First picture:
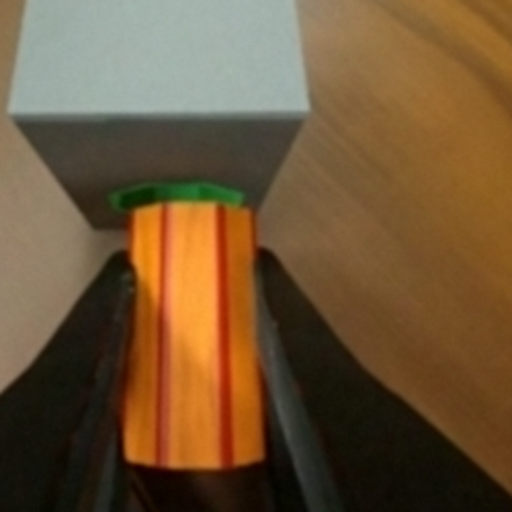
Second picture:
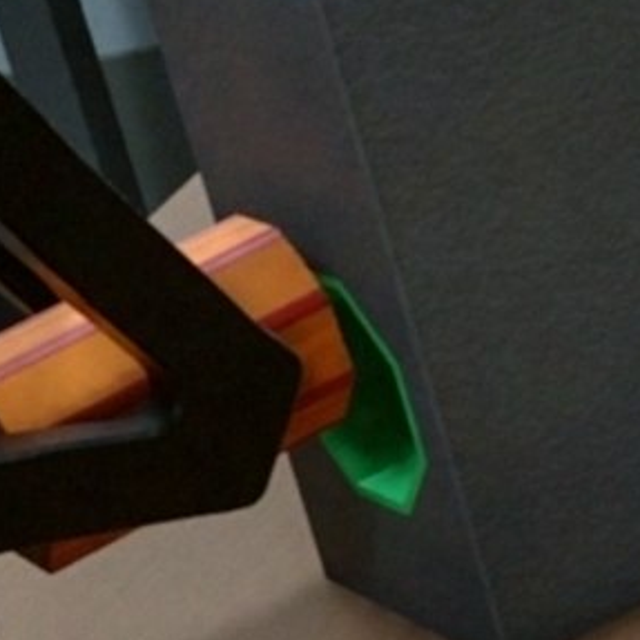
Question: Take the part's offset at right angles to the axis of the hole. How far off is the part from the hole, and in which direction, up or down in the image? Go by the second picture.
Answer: 8.8 mm up
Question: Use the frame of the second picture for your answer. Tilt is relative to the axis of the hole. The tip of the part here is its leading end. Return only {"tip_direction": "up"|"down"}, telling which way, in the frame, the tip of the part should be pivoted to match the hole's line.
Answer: {"tip_direction": "down"}
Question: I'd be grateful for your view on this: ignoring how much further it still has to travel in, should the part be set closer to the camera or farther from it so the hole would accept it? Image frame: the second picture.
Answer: farther
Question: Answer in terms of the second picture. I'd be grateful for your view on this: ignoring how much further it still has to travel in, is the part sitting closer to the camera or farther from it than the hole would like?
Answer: closer
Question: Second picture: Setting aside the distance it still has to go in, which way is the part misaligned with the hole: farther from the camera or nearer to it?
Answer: Nearer
